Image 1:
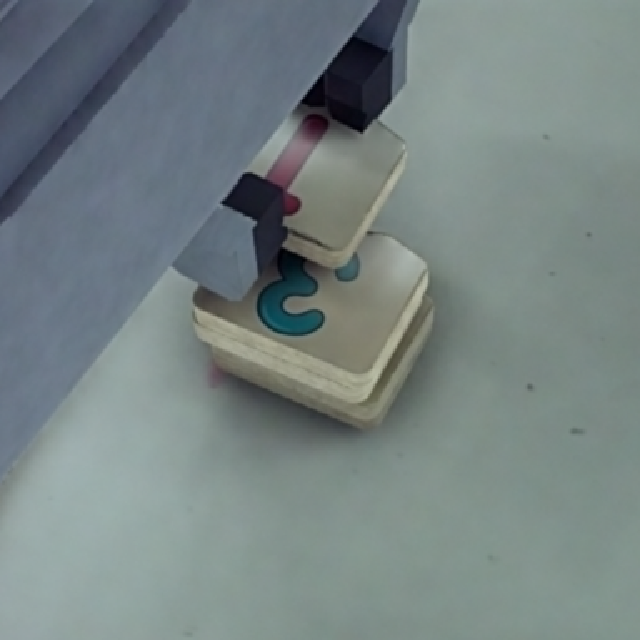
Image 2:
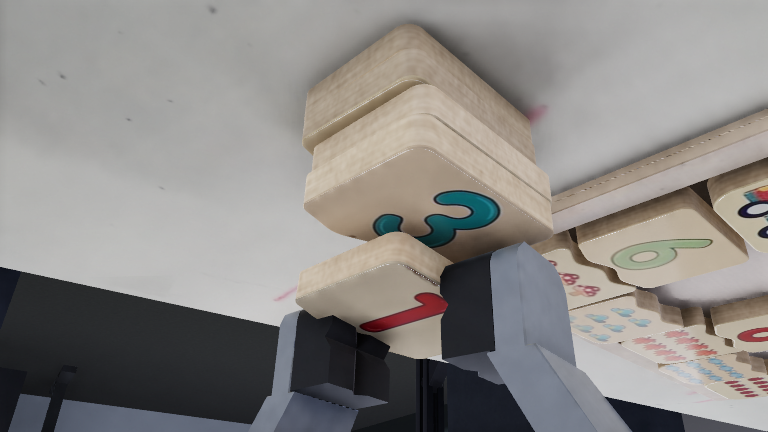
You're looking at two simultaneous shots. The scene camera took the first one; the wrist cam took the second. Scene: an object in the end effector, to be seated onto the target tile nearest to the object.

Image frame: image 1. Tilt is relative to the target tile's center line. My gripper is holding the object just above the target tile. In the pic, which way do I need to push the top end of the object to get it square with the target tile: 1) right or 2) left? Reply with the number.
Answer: 2
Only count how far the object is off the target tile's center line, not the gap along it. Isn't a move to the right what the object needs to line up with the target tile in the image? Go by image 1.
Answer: Yes
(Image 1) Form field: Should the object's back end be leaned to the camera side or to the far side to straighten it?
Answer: The back end should be leaned 3° to the far side.
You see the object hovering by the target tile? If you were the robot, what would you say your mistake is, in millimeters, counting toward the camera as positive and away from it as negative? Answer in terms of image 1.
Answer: -20 mm
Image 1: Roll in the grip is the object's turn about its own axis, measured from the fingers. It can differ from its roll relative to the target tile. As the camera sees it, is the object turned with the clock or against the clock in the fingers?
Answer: against
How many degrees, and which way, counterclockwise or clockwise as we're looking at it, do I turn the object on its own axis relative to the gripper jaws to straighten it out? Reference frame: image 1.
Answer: 5 degrees clockwise
